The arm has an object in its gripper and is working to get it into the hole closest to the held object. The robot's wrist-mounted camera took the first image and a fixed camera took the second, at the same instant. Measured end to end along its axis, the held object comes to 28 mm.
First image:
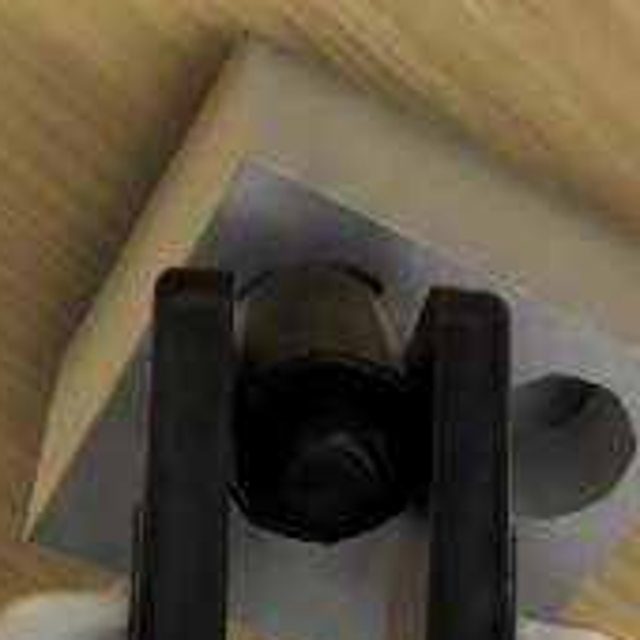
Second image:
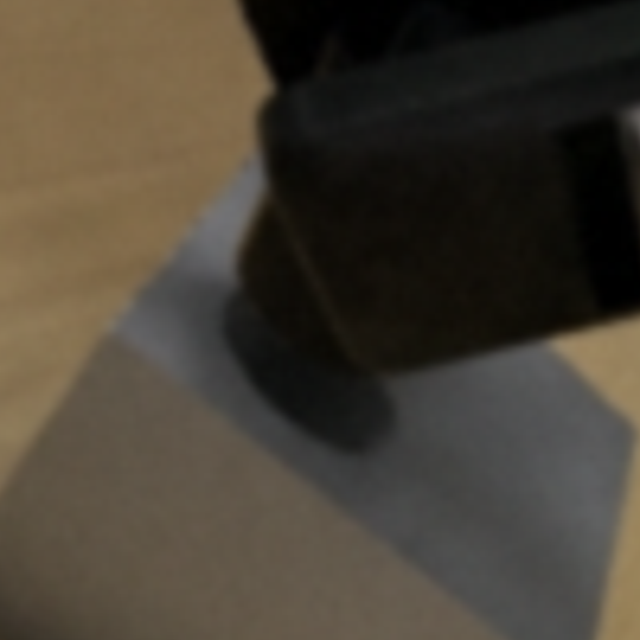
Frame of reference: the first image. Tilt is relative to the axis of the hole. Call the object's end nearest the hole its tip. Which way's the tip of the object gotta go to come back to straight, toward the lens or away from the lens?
Toward
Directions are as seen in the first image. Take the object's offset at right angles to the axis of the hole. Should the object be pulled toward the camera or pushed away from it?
pushed
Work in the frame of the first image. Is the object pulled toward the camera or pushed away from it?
pulled
